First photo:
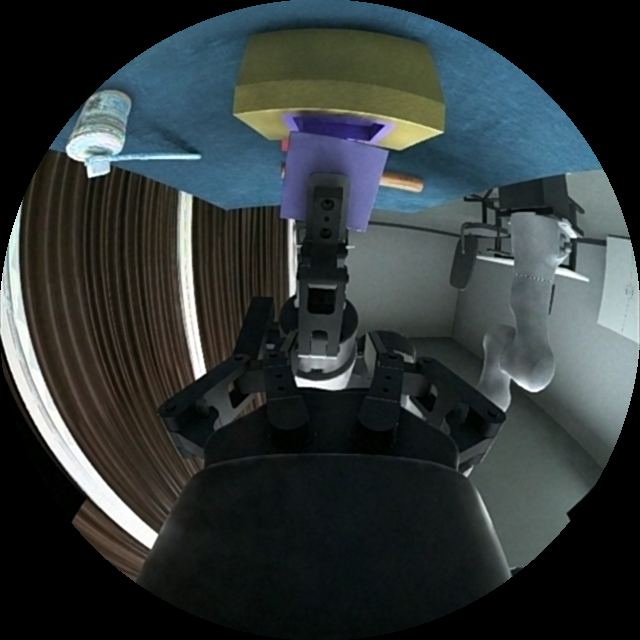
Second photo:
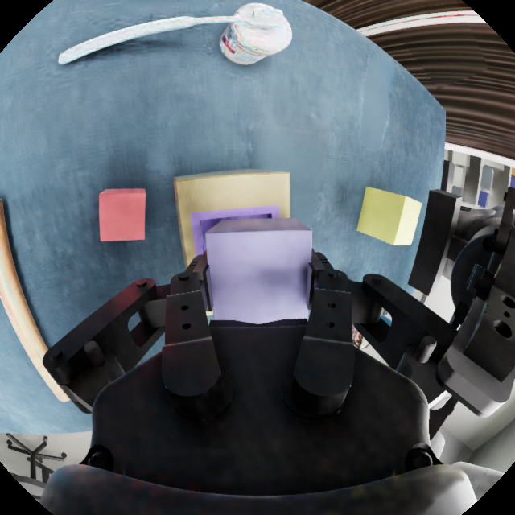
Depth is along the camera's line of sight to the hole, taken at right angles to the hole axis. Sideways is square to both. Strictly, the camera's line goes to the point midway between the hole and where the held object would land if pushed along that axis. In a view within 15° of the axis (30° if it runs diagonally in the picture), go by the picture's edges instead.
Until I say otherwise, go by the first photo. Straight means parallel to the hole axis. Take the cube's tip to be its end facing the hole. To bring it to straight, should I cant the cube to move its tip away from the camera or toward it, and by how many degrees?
Tip away from the camera, 12°
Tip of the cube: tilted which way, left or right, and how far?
7° to the right
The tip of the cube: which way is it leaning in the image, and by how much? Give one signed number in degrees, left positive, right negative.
-7°
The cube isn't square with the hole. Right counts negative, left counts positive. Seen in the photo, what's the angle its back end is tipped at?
7°
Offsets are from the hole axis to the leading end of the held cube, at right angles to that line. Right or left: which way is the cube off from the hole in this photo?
It's off to the right.
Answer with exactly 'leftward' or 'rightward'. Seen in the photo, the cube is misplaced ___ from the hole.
rightward
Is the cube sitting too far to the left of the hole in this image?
No
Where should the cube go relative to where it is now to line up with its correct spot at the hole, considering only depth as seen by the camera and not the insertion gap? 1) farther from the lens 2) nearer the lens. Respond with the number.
1
